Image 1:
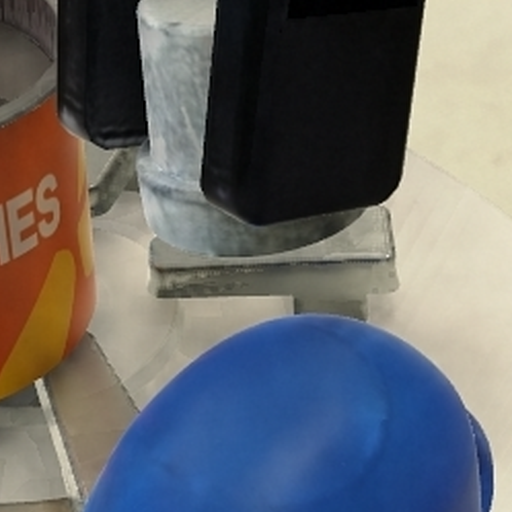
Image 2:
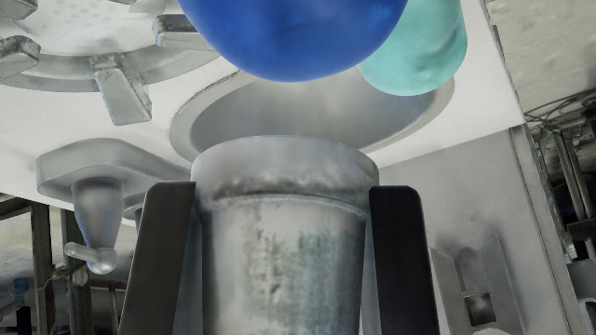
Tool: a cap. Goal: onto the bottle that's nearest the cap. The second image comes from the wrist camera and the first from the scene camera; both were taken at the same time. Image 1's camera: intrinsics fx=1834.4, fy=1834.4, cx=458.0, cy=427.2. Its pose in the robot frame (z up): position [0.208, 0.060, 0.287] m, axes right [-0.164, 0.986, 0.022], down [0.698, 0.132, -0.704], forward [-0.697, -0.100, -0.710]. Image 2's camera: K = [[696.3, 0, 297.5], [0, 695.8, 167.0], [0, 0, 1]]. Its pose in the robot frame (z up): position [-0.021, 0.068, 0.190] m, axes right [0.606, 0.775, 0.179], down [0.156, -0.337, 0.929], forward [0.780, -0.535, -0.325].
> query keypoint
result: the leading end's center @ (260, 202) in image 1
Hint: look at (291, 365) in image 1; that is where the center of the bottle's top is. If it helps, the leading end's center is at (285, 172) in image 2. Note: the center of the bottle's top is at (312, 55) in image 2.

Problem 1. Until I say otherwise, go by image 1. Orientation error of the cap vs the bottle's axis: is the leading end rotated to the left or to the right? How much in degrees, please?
Right, 4°
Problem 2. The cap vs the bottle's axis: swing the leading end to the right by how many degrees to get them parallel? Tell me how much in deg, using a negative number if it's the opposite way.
-4
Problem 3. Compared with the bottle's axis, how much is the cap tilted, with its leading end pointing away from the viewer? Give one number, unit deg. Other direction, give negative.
-11
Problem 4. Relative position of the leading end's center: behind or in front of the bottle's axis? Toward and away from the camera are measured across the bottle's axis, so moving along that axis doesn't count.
Behind
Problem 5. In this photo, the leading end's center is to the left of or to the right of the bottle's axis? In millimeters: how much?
Left, 2.3 mm
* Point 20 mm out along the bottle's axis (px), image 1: (283, 230)
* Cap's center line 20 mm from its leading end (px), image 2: (281, 319)
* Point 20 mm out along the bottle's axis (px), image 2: (338, 181)
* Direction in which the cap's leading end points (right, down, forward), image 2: [0.02, -0.93, 0.38]
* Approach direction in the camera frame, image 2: [-0.18, -0.93, 0.33]
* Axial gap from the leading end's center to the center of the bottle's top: 18.2 mm
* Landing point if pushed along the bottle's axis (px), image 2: (263, 55)
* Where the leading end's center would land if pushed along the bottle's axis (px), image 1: (268, 324)
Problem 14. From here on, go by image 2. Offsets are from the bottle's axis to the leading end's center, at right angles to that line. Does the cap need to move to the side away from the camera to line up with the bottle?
Yes
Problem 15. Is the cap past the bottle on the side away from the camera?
No
